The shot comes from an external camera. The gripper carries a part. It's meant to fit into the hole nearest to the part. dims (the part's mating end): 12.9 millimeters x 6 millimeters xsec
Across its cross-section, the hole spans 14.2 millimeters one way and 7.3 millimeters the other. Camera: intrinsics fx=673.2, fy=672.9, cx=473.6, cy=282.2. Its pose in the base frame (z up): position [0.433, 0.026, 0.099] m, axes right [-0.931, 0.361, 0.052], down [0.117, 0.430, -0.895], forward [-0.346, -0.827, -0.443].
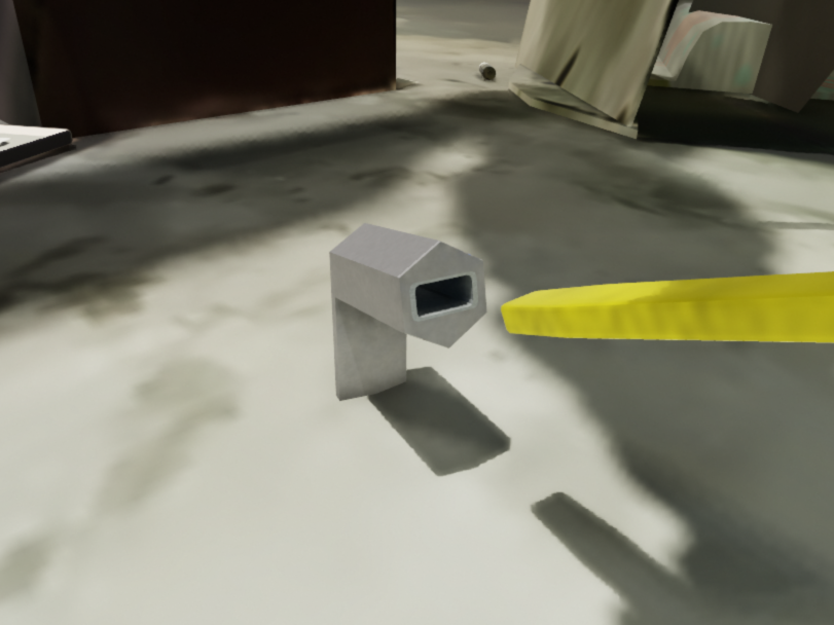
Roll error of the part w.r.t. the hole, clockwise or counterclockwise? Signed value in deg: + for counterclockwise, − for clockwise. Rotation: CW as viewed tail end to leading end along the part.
7

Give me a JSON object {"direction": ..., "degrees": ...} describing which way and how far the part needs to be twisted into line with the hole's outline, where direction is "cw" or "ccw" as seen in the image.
{"direction": "cw", "degrees": 7}

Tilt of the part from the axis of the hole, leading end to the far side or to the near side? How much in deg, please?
Far side, 5°

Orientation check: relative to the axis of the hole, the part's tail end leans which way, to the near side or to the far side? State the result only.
Near side

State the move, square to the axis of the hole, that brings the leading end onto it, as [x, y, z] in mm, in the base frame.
[5.4, 0.9, 0.4]

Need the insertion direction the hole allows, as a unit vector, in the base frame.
[0.18, -0.95, -0.25]

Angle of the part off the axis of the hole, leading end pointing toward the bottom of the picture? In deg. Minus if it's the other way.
11

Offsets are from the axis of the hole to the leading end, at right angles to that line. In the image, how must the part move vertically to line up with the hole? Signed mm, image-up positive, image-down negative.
-2.3 mm

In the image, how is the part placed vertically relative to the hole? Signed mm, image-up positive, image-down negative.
+2.3 mm

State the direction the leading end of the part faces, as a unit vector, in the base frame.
[0.18, -0.88, -0.45]

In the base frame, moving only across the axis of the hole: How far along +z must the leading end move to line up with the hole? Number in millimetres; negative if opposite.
0.4

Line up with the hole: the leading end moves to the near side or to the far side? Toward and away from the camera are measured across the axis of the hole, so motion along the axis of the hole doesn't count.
Near side

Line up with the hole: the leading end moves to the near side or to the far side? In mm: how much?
Near side, 5.0 mm

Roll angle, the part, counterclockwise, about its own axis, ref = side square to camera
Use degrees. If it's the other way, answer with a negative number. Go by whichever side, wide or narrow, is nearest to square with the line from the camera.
18
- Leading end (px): [520, 311]
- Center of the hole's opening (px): [445, 296]
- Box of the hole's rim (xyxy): [414, 274, 473, 318]
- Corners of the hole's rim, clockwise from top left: [414, 286], [471, 274], [473, 305], [417, 318]
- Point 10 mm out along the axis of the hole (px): [468, 304]
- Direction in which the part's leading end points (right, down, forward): [-0.50, 0.05, 0.86]
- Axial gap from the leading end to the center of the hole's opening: 21.0 mm
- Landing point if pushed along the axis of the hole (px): [466, 292]
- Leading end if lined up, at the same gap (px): [497, 315]
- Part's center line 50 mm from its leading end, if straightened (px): [734, 386]
